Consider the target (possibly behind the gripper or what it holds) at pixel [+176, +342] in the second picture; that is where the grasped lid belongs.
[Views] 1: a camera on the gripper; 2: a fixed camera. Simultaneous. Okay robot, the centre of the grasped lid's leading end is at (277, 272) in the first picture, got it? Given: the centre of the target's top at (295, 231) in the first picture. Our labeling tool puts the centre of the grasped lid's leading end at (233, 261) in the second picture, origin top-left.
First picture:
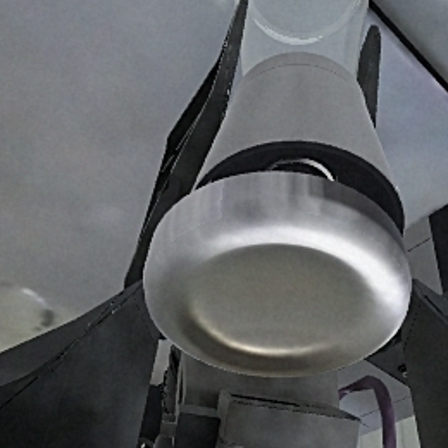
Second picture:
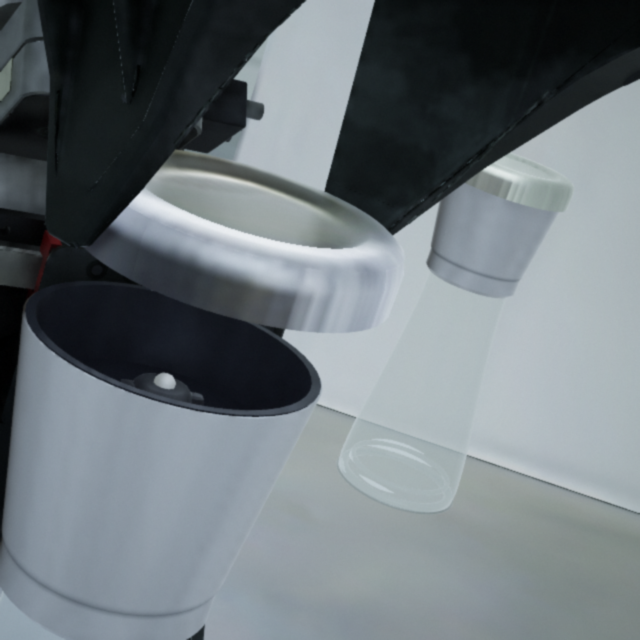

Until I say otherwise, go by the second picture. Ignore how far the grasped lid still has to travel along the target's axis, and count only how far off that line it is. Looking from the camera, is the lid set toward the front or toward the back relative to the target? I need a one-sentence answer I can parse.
It is set toward the front.
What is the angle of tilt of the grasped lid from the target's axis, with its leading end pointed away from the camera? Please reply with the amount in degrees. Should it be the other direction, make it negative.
0.9
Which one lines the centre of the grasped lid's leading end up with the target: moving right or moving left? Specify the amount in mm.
6 mm left
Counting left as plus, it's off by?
-6 mm
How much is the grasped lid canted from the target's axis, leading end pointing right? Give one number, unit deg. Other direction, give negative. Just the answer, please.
0.8
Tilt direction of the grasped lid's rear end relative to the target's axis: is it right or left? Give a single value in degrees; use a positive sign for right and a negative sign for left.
-0.8
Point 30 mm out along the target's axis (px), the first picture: (292, 315)
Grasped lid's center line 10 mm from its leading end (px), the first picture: (276, 303)
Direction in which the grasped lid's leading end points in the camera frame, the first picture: [0.02, -0.76, 0.65]
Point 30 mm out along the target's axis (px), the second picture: (218, 204)
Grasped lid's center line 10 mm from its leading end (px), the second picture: (247, 214)
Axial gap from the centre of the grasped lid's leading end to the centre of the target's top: 20 mm
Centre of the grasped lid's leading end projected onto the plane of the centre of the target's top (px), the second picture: (205, 353)
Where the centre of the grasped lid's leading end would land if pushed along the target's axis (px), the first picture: (280, 218)
